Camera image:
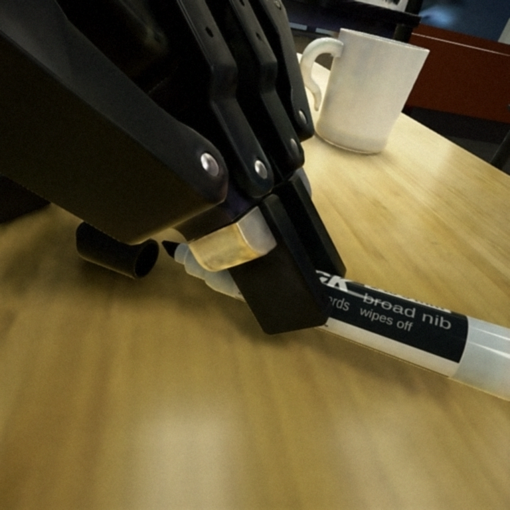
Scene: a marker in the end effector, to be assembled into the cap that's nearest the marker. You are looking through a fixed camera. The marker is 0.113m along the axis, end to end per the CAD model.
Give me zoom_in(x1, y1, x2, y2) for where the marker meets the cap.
zoom_in(70, 180, 210, 320)
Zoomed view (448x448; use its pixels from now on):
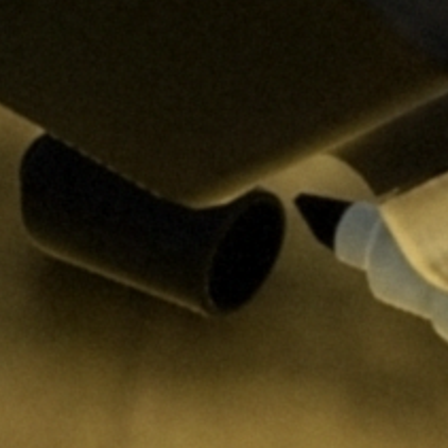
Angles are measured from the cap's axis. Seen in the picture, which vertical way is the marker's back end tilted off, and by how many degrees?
Up, 5°
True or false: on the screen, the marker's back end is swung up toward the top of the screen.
True
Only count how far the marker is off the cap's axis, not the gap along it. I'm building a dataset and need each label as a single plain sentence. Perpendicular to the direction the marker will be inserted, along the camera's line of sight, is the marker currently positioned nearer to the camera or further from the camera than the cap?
It is positioned nearer to the camera.
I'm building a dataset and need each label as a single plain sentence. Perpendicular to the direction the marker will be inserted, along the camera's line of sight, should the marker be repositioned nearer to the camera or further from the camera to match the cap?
It should be repositioned further from the camera.
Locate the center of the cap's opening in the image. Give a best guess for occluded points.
(246, 256)
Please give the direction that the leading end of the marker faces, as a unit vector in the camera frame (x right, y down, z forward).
[-0.91, -0.29, 0.29]
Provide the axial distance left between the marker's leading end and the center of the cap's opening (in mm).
4.6 mm
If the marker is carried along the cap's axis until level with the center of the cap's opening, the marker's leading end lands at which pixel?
(264, 191)
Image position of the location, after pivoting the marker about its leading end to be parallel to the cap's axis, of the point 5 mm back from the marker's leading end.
(336, 224)
